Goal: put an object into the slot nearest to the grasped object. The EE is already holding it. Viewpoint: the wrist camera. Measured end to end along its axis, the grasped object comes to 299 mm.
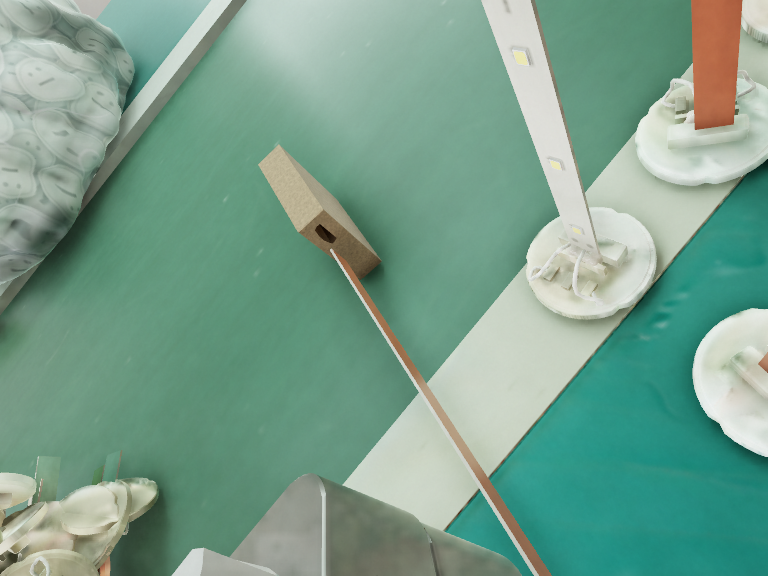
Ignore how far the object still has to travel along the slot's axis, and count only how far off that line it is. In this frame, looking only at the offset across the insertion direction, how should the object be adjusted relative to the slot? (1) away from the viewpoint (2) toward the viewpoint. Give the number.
2
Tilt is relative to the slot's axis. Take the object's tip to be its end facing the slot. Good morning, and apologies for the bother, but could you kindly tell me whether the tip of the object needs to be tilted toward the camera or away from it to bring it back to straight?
Toward
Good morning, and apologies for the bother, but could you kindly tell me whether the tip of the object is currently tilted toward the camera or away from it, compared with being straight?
Away
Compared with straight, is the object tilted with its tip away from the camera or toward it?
It's tilted with its tip away from the camera.
